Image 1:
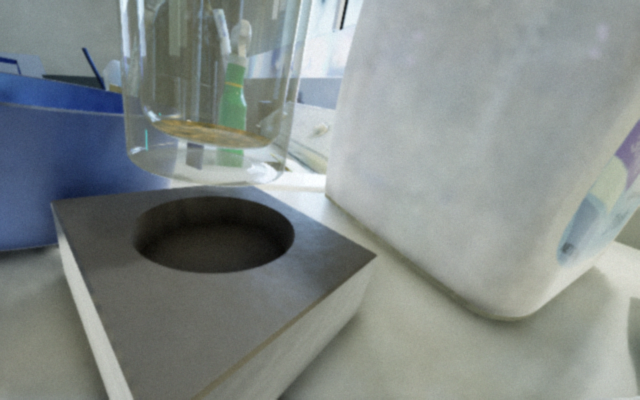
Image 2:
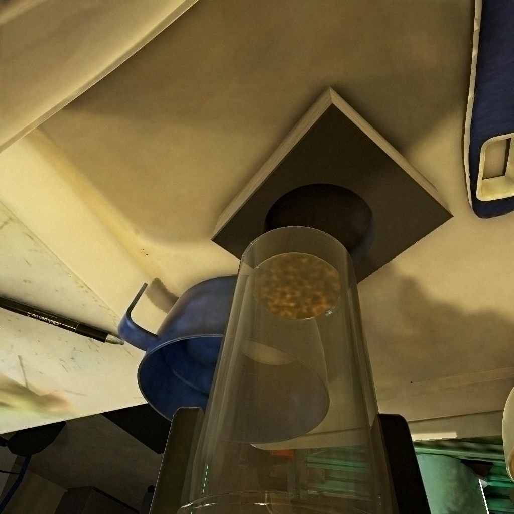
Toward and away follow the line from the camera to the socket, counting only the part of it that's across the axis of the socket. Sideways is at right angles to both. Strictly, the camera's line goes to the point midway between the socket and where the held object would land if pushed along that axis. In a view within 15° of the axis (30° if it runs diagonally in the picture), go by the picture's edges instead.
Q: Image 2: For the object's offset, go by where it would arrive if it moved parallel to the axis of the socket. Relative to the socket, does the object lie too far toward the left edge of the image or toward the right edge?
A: It lies too far toward the left edge.
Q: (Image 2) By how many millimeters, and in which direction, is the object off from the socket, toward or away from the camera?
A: 6 mm away from the camera
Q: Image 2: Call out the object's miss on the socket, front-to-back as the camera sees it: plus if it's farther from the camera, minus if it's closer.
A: +6 mm
